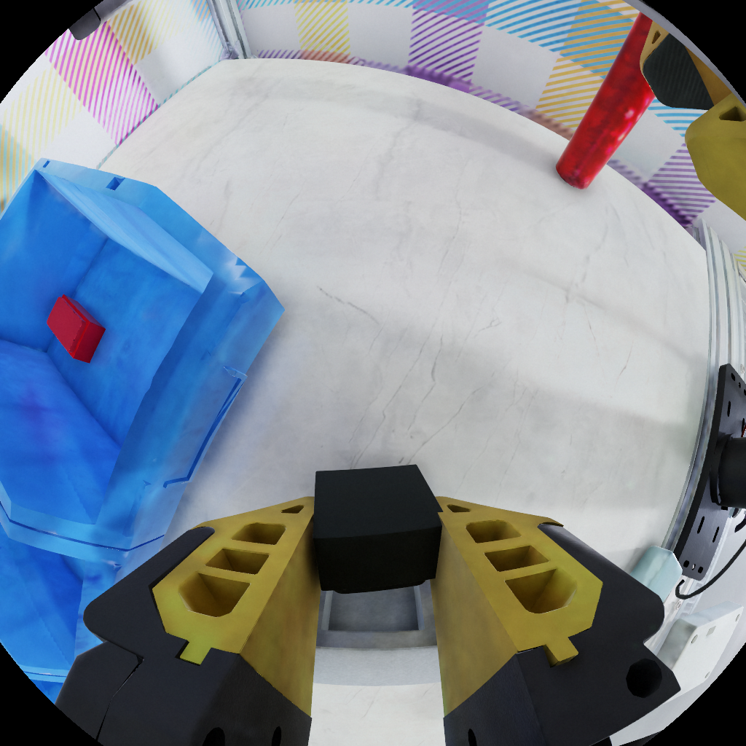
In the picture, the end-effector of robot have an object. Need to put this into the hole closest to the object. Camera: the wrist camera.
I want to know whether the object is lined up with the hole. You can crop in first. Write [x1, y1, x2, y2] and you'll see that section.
[240, 410, 510, 680]
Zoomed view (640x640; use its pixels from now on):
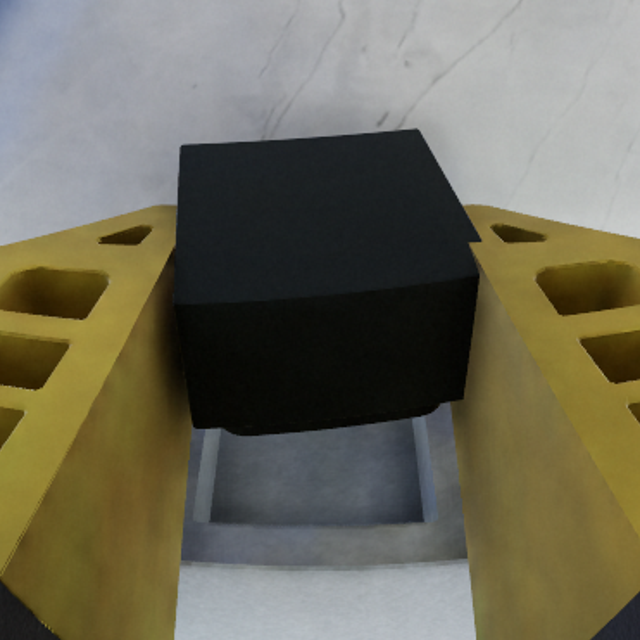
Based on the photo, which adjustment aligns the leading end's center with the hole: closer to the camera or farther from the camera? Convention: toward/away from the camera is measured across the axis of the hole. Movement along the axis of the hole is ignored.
Farther
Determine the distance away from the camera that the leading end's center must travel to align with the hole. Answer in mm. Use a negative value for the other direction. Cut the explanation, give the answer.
1.9
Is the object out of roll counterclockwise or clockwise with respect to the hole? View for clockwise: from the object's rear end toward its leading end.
Counterclockwise
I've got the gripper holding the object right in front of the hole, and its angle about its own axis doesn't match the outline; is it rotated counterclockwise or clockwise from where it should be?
It's rotated 8° counterclockwise from where it should be.
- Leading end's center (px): [319, 354]
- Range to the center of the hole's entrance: 12.0 cm
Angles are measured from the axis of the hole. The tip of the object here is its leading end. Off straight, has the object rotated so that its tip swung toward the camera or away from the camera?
Toward the camera
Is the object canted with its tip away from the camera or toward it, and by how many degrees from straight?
Tip toward the camera, 3°
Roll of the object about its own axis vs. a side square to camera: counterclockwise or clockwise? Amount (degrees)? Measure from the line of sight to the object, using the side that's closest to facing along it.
Counterclockwise, 8 degrees
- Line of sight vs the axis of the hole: 35 degrees
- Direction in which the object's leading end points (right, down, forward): [0.01, 0.98, 0.20]
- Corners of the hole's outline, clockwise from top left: [216, 355], [416, 354], [438, 521], [192, 521]
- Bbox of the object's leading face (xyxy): [212, 280, 448, 440]
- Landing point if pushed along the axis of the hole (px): [320, 444]
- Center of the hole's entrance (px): [315, 435]
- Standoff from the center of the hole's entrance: 21.5 mm
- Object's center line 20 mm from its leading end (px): [318, 234]
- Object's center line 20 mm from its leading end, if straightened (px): [317, 240]
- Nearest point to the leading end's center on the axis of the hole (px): [314, 343]
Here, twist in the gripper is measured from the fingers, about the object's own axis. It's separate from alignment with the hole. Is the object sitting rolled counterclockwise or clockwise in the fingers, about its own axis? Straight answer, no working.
Counterclockwise
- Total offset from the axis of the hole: 2.0 mm
